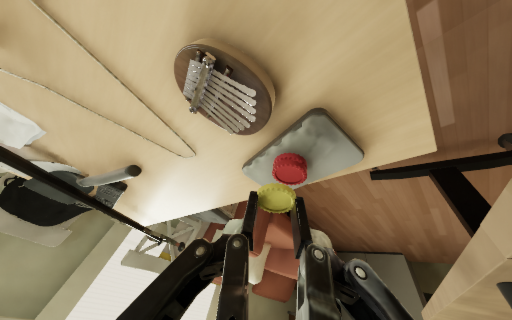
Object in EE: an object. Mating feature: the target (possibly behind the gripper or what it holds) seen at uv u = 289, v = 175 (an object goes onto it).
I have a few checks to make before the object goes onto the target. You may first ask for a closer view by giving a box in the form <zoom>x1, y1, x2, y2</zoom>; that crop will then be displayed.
<zoom>210, 130, 310, 230</zoom>
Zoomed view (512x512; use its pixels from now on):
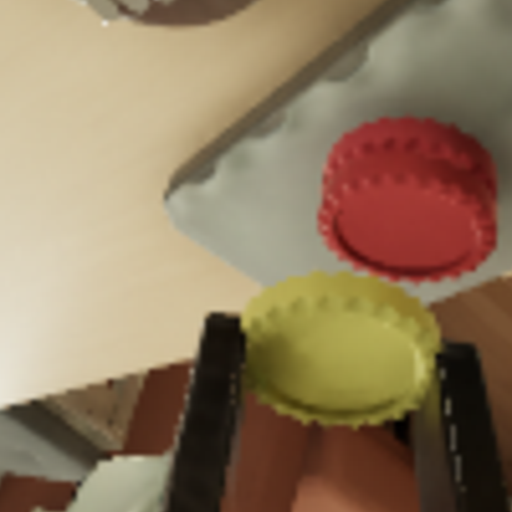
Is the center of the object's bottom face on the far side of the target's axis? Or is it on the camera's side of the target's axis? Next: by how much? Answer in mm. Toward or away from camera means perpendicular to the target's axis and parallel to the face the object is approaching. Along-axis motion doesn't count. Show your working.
Leading end at (336, 337), target at (404, 235)
Gap along the axis ≈ 25.0 mm
Pushed straight on, it lands at (355, 215)
Its miss has a component of 13.4 px towards the camera
Scale that way ≈ 3.39 px/mm
Offset = 13.4 / 3.39 = 4.0 mm
Final answer: camera's side, 4.0 mm
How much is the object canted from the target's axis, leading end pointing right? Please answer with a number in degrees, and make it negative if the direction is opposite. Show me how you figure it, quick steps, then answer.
Leading end at (336, 337)
10 mm back along its center line: (335, 392)
If it were straight, that would be at (327, 396)
The difference has a component of 7.5 px right
At about 6.79 px/mm, that's 7.5 / 6.79 = 1.1 mm
Its tail end leans asin(1.1 / 10) = 6° that way, so its leading end points left
Final answer: -6
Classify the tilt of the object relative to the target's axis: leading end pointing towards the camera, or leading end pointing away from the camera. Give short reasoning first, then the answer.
Leading end at (336, 337)
10 mm back along its center line: (335, 392)
If it were straight, that would be at (327, 396)
The difference has a component of 4.7 px towards the camera
At about 2.99 px/mm, that's 4.7 / 2.99 = 1.6 mm
Its tail end leans asin(1.6 / 10) = 9° that way, so its leading end points away from the camera
Final answer: away
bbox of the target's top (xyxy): [317, 176, 497, 285]
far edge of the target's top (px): (396, 284)
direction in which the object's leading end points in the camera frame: [0.12, -0.62, 0.78]
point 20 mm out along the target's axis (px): (395, 332)
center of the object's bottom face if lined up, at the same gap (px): (392, 359)
